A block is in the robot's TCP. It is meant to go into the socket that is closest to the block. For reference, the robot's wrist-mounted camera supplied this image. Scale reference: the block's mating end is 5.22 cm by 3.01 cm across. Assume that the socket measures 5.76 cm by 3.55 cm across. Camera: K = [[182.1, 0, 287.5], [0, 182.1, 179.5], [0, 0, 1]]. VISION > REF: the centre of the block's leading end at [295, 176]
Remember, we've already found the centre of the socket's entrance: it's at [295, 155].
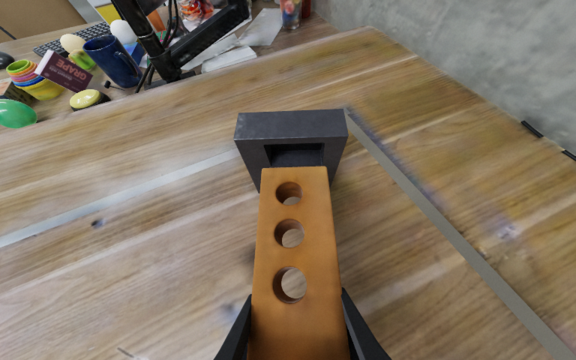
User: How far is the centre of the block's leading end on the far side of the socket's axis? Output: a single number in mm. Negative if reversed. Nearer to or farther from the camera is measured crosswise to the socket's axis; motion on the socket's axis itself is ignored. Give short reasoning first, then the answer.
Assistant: Leading end at [295, 176], socket at [295, 155]
Gap along the axis ≈ 31.3 mm
Pushed straight in, it lands at [295, 146]
Its miss has a component of 8.8 px closer to the camera
Scale that way ≈ 0.65 px/mm
Offset = 8.8 / 0.65 = 13.5 mm
Final answer: -13.5
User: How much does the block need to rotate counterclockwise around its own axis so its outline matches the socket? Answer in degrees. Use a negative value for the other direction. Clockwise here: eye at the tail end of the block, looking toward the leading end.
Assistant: -1
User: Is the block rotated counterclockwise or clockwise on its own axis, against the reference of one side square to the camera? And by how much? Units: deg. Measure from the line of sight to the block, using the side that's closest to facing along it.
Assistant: 2 deg counterclockwise
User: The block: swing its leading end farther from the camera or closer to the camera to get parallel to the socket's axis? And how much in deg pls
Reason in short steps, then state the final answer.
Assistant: If it were straight, the block would be seen about 60° from end-on
It's seen about 61° from end-on
Its tail end leans 61 - 60 = 1° farther from the camera, so its leading end points closer to the camera
Final answer: 1 deg farther
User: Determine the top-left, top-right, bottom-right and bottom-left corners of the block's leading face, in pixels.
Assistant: [261, 167], [329, 165], [324, 183], [268, 184]
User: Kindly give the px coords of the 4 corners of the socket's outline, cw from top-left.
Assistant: [263, 144], [327, 142], [322, 164], [269, 166]
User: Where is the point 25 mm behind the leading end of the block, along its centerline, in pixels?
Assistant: [296, 204]
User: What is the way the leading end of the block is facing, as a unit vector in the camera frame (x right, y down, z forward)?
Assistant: [0.01, -0.88, 0.47]
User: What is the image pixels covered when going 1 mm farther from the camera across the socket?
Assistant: 0.6
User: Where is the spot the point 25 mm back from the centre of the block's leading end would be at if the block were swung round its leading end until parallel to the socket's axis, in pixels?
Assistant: [296, 204]
